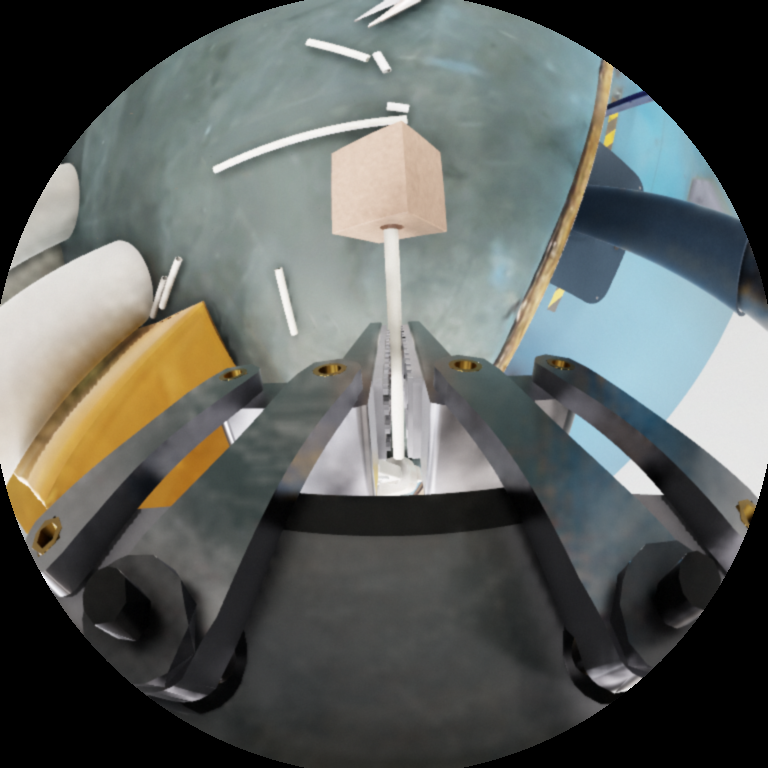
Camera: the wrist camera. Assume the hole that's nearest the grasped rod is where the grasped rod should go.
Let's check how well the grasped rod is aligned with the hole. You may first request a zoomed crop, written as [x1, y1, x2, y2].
[320, 180, 450, 310]
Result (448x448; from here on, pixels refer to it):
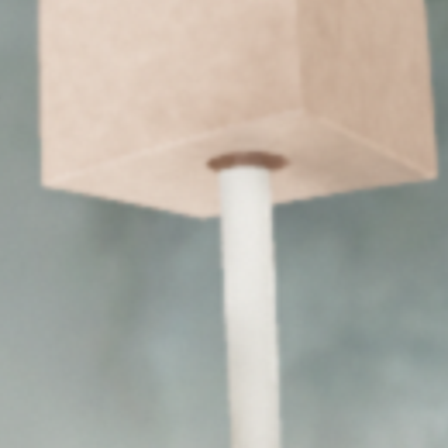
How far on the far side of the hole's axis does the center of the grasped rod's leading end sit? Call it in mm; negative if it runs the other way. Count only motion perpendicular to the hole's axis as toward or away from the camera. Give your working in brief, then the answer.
Leading end at (244, 171), hole at (247, 163)
Gap along the axis ≈ 2.6 mm
Pushed straight in, it lands at (243, 148)
Its miss has a component of 15.1 px towards the camera
Scale that way ≈ 2.5 px/mm
Offset = 15.1 / 2.5 = 6.0 mm
=> -6.0
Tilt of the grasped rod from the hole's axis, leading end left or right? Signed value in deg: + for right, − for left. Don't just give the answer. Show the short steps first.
Leading end at (244, 171)
20 mm back along its center line: (252, 350)
If it were straight, that would be at (251, 350)
The difference has a component of 1.2 px right
At about 9.39 px/mm, that's 1.2 / 9.39 = 0.1 mm
Its rear end leans asin(0.1 / 20) = 0° that way
=> 0
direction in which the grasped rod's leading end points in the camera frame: [-0.05, -0.91, -0.40]
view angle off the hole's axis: 74 degrees
